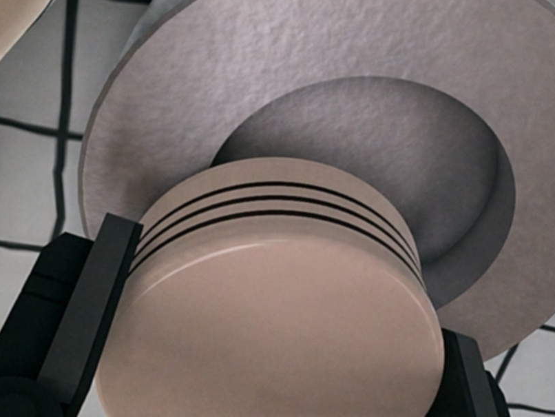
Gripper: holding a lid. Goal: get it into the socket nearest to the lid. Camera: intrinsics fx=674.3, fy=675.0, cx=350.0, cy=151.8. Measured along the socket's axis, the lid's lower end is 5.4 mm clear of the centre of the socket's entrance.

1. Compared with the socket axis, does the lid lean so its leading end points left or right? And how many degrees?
Left, 1 degree
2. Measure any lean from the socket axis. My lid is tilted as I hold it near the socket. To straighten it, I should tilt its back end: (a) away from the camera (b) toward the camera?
a
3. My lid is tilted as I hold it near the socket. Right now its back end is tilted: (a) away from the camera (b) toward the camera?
b
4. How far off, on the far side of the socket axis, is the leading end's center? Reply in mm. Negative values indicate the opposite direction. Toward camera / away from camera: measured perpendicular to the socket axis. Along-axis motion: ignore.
13
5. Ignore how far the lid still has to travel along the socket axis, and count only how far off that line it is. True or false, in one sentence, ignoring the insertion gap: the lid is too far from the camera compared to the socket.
True, it is too far from the camera.
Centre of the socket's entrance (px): (359, 219)
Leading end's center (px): (274, 285)
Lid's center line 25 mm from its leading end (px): (273, 374)
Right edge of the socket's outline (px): (514, 210)
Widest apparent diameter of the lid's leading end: 296 px
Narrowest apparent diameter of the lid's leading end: 233 px
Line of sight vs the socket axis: 38 degrees
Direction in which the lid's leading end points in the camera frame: [-0.09, -0.47, 0.88]
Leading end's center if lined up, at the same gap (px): (362, 235)
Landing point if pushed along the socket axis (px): (274, 269)
